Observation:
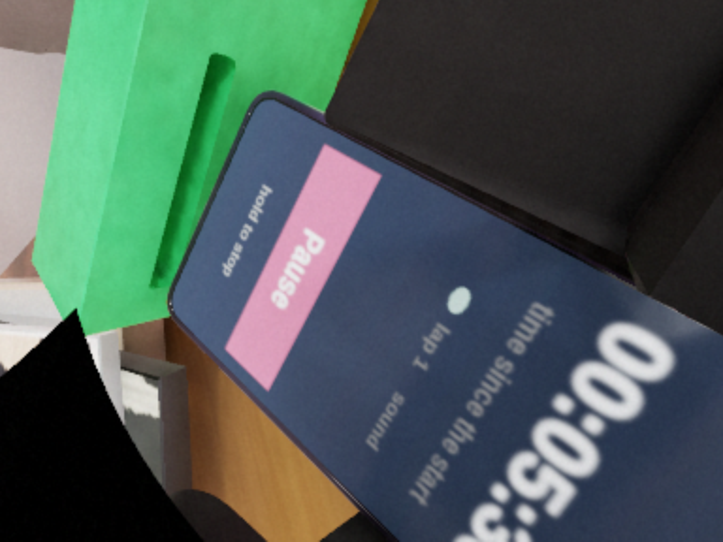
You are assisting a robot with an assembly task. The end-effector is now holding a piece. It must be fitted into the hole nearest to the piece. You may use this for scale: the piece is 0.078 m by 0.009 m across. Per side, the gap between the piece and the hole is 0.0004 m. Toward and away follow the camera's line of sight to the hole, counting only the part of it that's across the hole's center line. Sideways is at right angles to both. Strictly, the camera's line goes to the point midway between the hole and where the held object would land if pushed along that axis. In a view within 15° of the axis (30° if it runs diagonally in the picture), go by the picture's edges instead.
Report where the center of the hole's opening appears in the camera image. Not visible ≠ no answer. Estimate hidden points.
(190, 181)
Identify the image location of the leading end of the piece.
(214, 201)
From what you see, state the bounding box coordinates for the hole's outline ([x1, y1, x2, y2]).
[149, 53, 234, 288]
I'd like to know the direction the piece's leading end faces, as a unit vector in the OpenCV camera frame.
[-0.73, -0.47, 0.50]
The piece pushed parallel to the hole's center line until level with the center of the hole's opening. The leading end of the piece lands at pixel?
(200, 189)
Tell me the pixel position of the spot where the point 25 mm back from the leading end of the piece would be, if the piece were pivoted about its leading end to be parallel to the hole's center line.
(264, 243)
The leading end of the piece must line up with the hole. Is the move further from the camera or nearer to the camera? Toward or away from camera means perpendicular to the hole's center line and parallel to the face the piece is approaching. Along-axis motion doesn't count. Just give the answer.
nearer
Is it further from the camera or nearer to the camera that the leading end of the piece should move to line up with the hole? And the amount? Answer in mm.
5.4 mm nearer
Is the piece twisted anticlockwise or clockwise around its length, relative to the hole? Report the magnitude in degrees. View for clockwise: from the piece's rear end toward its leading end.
7.6° clockwise
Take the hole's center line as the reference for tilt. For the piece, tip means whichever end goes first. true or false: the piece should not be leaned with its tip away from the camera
false
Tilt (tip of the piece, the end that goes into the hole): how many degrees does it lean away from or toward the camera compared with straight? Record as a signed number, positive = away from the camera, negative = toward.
-9.4°
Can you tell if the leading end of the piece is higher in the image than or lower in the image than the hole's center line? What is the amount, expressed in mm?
0.2 mm lower
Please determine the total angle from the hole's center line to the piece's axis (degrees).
9.7
